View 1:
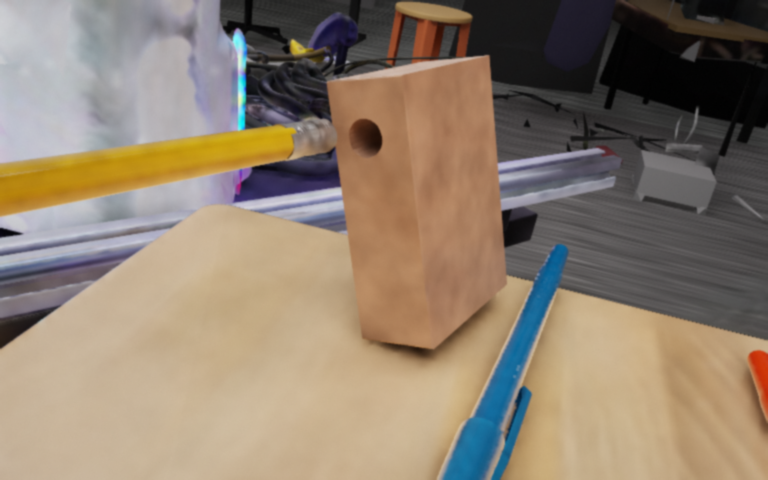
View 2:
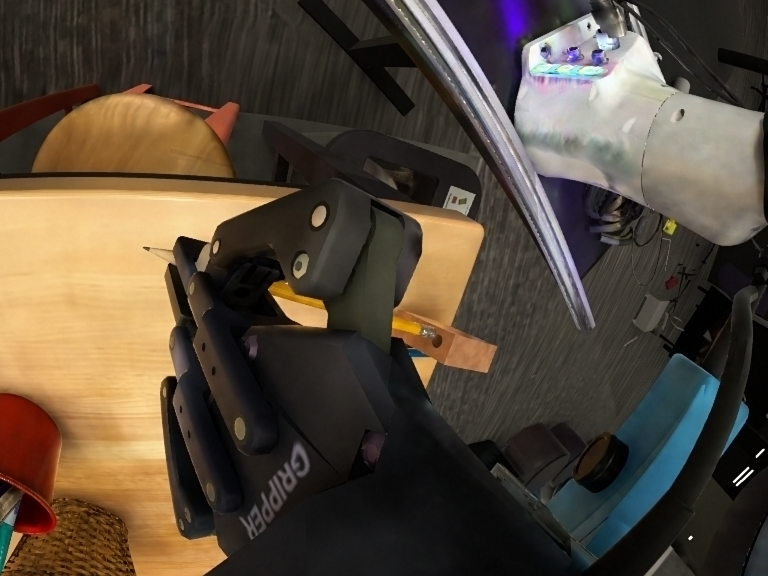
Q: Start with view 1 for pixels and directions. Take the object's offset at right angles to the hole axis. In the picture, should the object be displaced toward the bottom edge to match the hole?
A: Yes
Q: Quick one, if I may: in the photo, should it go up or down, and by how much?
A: Down, 3.5 mm
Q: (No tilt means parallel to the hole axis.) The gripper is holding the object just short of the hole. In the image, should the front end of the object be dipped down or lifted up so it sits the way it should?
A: up
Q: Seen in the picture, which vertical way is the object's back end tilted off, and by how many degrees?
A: Up, 4.4°
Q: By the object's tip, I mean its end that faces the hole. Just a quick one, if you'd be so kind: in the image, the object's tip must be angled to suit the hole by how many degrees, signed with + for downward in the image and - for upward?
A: -4.4°
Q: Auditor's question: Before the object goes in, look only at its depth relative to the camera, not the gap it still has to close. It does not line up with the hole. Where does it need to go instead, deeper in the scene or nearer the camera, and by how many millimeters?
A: Nearer the camera, 4.0 mm
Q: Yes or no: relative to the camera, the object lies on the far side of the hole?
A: Yes
